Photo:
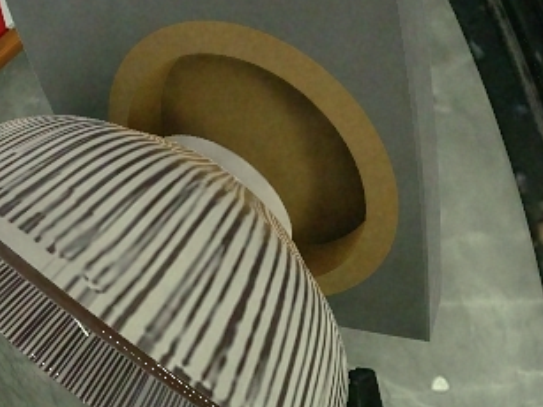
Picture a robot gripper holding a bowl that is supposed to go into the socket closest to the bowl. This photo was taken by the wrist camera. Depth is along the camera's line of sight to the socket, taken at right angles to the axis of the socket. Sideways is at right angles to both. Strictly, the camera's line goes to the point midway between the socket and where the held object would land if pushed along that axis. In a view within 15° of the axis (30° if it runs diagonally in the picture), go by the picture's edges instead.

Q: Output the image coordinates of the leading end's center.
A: x=213, y=207
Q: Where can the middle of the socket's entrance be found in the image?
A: x=232, y=184
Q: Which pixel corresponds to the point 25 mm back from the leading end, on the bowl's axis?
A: x=164, y=272
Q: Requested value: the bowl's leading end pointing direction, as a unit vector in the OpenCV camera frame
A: [0.37, -0.66, 0.66]
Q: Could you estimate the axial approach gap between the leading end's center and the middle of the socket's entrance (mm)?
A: 4.9 mm
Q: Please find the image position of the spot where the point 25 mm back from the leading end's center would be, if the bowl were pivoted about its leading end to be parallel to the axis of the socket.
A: x=161, y=269
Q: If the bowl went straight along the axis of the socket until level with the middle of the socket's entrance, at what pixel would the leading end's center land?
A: x=221, y=197
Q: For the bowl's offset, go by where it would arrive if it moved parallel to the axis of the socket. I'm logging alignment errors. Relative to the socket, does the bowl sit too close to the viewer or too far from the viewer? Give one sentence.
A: It sits too far from the viewer.
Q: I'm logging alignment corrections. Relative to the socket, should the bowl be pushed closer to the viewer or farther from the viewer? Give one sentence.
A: It should be pushed closer to the viewer.
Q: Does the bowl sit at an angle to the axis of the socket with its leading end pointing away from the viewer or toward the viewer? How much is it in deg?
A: toward, 1.3°
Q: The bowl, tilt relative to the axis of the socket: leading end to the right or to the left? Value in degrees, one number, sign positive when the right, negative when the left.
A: -2.0
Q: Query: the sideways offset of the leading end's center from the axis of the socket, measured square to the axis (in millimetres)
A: 7.6 mm
